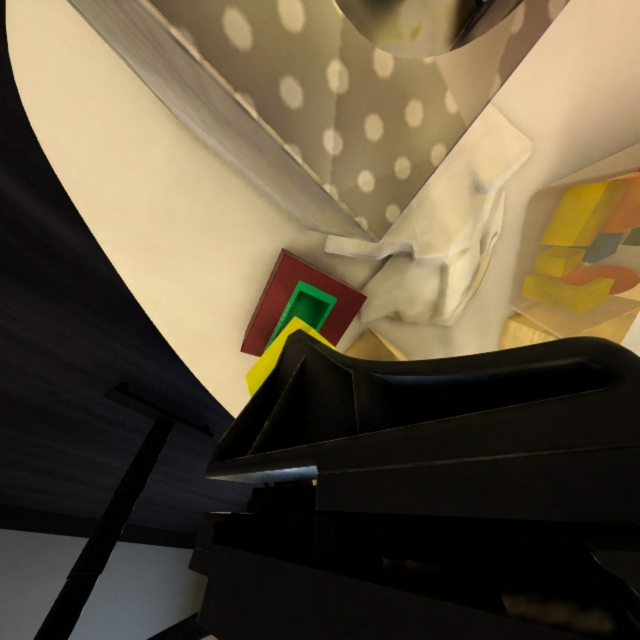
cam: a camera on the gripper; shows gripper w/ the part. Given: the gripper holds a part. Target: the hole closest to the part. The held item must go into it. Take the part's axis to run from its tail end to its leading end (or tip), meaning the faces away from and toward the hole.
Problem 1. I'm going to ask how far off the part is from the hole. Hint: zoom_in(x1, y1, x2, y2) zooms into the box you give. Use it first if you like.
zoom_in(210, 220, 380, 390)
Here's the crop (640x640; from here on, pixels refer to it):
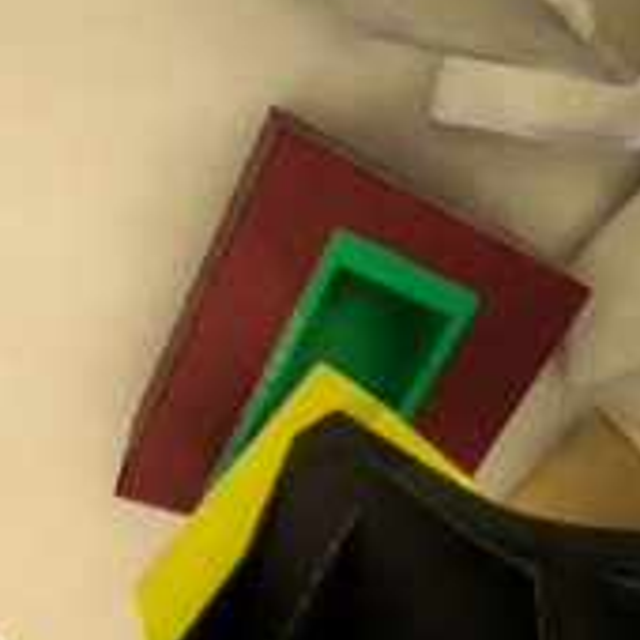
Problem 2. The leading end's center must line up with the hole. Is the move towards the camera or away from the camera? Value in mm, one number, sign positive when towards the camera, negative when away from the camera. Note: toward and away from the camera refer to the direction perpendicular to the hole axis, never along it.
9.4
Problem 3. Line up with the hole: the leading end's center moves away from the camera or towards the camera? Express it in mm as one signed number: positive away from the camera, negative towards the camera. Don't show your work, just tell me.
-9.4
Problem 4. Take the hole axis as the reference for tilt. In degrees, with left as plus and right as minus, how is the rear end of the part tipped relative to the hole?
-17°
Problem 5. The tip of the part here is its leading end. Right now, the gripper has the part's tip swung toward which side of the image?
Left
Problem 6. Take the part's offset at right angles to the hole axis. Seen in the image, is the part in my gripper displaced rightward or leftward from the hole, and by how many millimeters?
Leftward, 17.1 mm
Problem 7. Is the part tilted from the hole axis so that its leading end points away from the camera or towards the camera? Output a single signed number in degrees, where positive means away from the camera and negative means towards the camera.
7
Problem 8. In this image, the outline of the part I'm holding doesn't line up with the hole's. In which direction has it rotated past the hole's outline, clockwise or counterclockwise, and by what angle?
Clockwise, 19°.
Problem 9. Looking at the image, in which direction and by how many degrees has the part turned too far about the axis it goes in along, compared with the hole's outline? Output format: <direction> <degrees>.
clockwise 19
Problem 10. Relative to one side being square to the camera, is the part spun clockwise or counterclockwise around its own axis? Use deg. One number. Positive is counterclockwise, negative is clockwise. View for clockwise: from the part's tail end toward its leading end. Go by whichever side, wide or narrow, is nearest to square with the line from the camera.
17
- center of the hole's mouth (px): [338, 398]
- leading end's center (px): [278, 505]
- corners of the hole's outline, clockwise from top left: [336, 263], [453, 316], [339, 510], [227, 476]
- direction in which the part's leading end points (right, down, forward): [-0.48, -0.28, 0.83]
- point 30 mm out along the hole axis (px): [356, 468]
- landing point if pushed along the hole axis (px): [273, 442]
